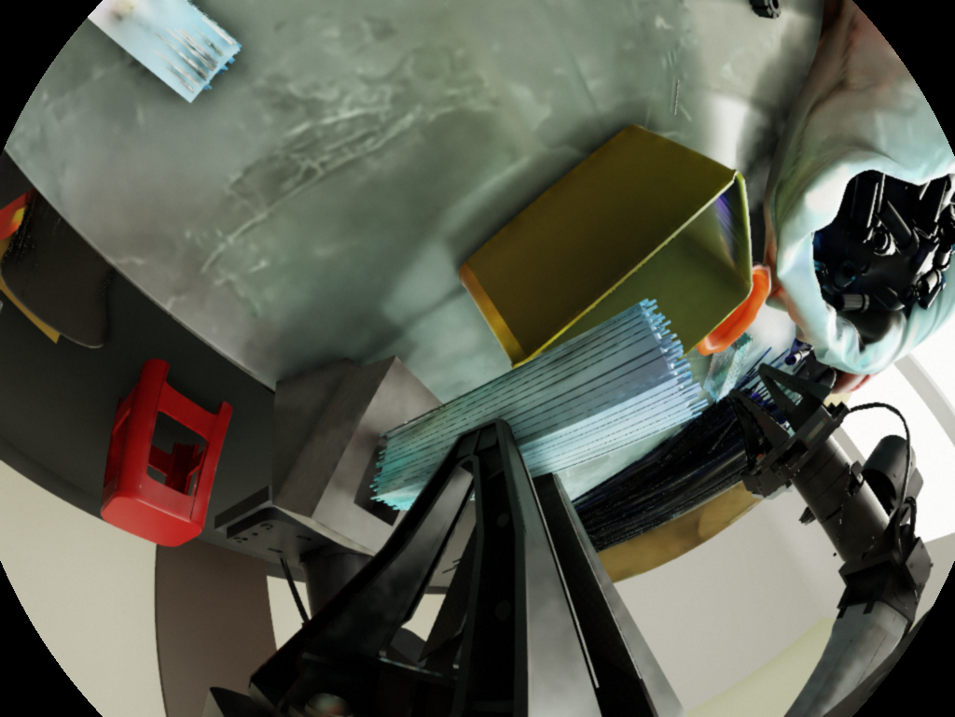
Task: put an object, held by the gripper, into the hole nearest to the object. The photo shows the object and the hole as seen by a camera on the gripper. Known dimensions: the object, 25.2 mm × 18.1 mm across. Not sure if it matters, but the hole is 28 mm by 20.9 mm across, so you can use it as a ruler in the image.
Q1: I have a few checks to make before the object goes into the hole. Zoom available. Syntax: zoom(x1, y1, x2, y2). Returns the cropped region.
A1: zoom(330, 277, 770, 717)
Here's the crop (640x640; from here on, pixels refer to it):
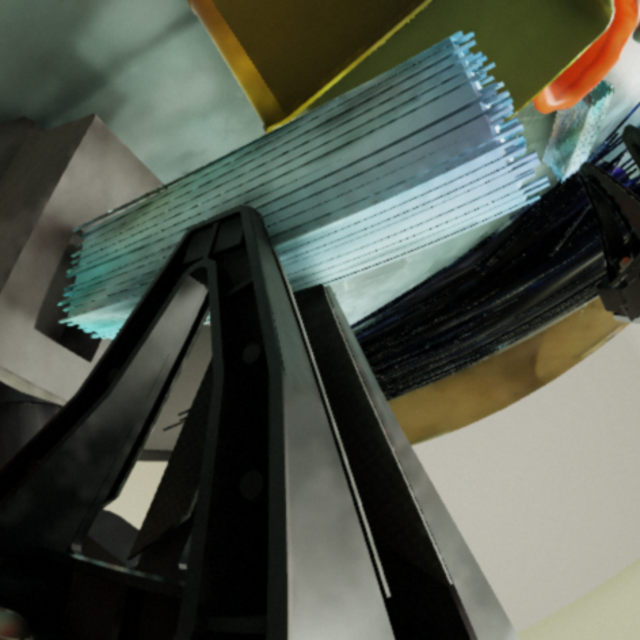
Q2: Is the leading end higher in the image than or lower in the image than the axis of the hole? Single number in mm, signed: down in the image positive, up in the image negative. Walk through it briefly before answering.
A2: Leading end at (91, 288), hole at (83, 295)
Gap along the axis ≈ 4.1 mm
Pushed straight in, it lands at (81, 287)
Its miss has a component of 7.8 px up in the image
Scale that way ≈ 4.0 px/mm
Offset = 7.8 / 4.0 = 2.0 mm
Answer: -2.0
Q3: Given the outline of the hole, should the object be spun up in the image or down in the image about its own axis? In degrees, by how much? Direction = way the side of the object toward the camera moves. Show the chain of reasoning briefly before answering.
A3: Across its leading end, its midline runs from (82, 335) to (100, 244)
Matched to the hole, that would run from (78, 334) to (103, 246)
So it's rolled about 5° down in the image
Answer: up, 5°
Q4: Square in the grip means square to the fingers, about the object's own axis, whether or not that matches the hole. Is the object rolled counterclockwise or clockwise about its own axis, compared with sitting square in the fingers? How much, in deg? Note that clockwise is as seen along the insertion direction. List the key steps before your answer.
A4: Across its leading end, its midline runs from (82, 335) to (100, 244)
Square in the fingers, that would run from (78, 334) to (103, 246)
So it's rolled about 5° counterclockwise
Answer: counterclockwise, 5°
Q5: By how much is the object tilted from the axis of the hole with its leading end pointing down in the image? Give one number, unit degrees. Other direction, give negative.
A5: 14
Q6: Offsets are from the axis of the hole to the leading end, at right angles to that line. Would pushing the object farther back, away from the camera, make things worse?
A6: No
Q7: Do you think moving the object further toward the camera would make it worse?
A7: Yes
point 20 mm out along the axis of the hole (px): (139, 298)
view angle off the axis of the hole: 38°
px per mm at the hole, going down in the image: 4.0
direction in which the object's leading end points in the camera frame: [-0.75, 0.44, 0.49]
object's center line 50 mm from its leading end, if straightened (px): (270, 287)
